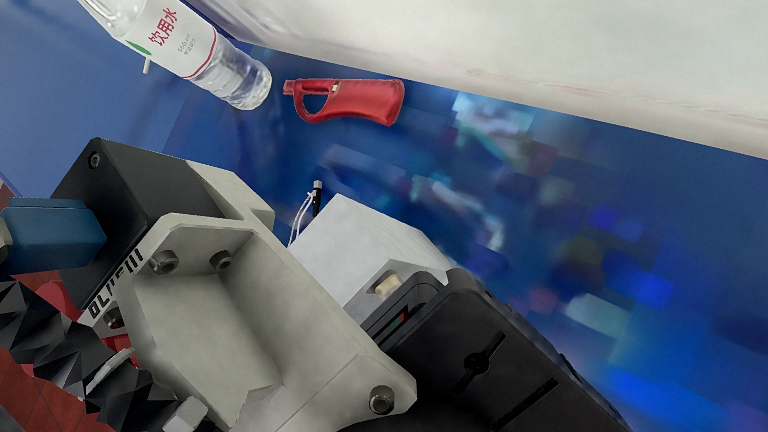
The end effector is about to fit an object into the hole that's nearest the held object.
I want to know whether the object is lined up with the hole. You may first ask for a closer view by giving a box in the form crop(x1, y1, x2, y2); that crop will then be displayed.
crop(340, 210, 440, 310)
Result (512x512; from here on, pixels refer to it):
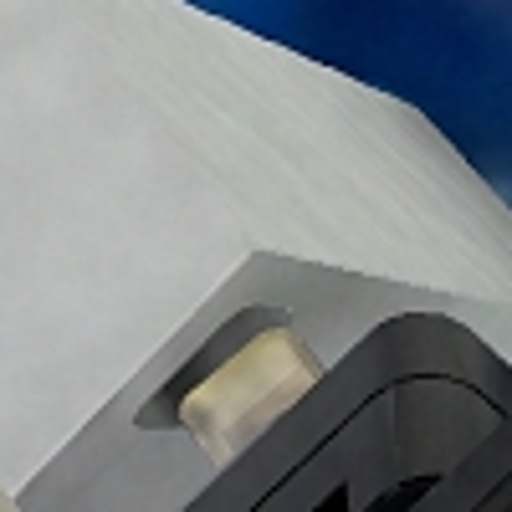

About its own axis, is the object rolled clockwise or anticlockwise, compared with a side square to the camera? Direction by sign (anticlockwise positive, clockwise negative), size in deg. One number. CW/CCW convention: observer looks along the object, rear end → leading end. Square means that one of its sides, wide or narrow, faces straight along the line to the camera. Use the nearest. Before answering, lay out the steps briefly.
Across its leading end, its midline runs from (181, 411) to (284, 324)
Square to the camera, that would run from (178, 409) to (286, 326)
So it's rolled about 9° anticlockwise
Answer: 9
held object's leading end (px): (233, 367)
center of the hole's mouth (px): (214, 368)
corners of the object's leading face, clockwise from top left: (166, 404), (270, 315), (297, 332), (197, 417)
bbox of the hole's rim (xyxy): [120, 301, 304, 430]
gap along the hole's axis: 2.3 mm
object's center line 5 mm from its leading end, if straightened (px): (261, 404)
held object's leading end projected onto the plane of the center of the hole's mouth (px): (220, 351)
